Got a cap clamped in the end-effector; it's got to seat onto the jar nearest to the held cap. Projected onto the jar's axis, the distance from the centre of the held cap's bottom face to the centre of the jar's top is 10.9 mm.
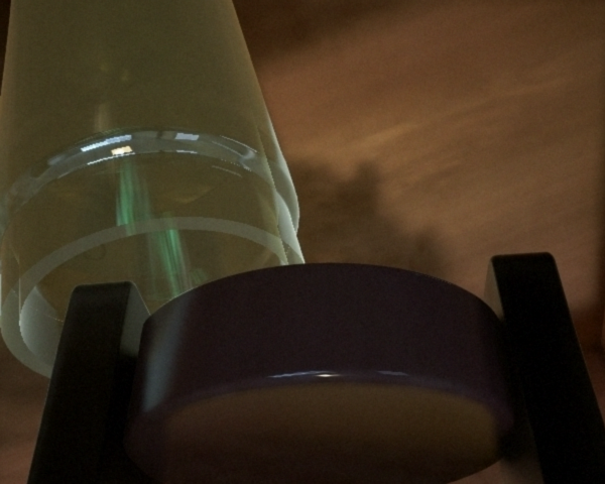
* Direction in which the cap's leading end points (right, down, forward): [-0.04, -0.83, 0.56]
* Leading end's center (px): (319, 357)
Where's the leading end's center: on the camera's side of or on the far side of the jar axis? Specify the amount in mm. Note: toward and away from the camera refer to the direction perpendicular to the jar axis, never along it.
0.5 mm to the camera's side
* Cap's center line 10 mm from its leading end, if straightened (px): (341, 433)
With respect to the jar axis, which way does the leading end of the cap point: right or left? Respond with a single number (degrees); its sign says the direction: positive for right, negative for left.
12
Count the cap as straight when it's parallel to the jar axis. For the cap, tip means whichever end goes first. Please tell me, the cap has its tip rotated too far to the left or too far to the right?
Too far to the right.
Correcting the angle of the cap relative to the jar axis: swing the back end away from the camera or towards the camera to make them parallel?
Towards
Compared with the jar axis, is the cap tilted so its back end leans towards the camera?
No
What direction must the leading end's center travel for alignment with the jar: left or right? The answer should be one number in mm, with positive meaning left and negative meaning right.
17.8
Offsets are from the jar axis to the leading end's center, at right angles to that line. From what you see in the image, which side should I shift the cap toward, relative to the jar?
The left
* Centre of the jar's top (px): (164, 317)
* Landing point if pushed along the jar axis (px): (299, 285)
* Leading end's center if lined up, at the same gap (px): (175, 393)
